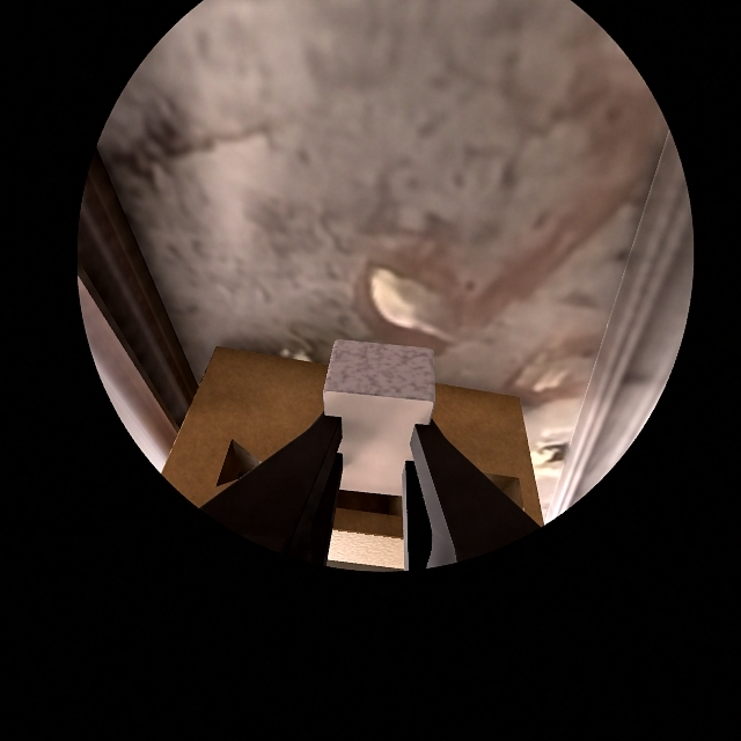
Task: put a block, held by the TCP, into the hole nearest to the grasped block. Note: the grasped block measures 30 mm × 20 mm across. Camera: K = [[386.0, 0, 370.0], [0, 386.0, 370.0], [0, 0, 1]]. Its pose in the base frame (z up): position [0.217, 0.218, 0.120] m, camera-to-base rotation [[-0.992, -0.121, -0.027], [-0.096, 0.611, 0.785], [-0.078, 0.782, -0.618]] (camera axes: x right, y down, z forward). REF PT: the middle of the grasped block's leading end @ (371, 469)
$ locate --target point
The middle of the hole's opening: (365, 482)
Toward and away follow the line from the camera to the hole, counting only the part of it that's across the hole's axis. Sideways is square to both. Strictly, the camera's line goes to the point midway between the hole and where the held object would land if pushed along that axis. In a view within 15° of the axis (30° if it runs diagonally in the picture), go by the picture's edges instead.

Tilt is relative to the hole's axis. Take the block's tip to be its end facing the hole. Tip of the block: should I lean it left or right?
Left.
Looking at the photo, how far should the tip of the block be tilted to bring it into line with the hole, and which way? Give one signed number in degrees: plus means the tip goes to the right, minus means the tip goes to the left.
-9°
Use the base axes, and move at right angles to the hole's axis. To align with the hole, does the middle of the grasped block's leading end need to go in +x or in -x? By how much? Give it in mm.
0.0 mm
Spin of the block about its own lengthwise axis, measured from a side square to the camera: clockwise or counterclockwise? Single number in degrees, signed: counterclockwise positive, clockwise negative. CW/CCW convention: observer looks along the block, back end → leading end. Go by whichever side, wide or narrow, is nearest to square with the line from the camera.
0
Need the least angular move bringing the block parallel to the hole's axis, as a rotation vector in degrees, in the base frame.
[-5, 0, -8]
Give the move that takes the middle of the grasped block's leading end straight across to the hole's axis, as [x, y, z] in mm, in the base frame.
[0.0, 0.0, 0.2]
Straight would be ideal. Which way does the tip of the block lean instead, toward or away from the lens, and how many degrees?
Toward the lens, 2°
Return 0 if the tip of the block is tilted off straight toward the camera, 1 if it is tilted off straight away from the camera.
0
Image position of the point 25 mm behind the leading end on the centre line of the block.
(375, 433)
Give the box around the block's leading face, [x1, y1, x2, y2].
[329, 443, 410, 497]
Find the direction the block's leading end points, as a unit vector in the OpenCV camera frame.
[-0.05, 0.68, 0.73]
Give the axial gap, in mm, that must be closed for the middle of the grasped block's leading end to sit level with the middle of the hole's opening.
13.2 mm
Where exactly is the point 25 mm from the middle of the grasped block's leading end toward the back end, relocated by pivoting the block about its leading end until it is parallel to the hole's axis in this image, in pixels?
(384, 439)
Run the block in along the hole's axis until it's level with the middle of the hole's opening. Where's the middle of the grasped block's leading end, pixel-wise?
(366, 481)
